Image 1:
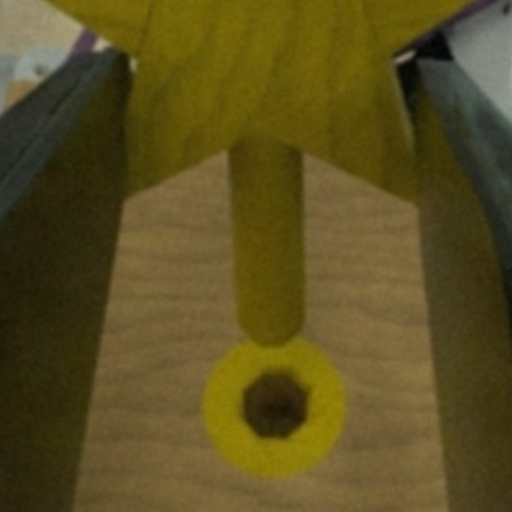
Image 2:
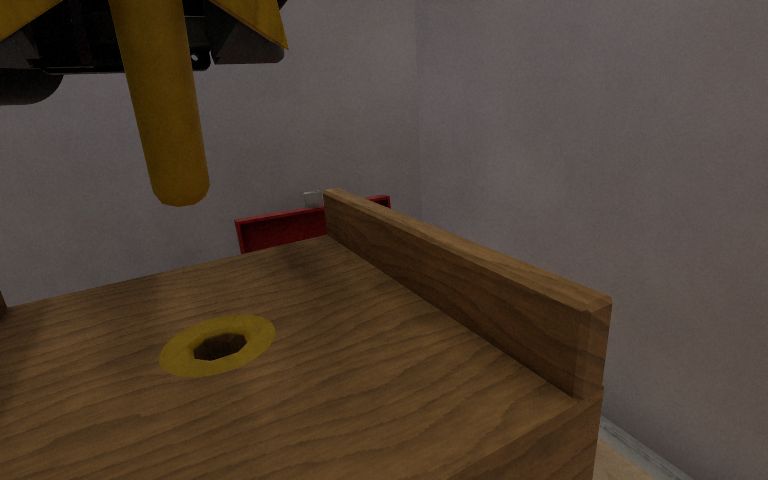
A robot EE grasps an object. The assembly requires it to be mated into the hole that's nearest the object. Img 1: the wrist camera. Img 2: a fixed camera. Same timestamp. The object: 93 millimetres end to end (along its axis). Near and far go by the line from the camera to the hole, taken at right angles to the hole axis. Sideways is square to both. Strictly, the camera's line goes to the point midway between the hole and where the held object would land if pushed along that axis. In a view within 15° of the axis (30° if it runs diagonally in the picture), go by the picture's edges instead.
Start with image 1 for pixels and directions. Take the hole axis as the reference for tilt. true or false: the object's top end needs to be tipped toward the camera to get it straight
true
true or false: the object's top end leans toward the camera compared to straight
false
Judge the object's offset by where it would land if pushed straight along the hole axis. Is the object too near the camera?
Yes
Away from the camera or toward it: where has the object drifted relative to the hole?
Toward it
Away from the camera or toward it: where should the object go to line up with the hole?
Away from it
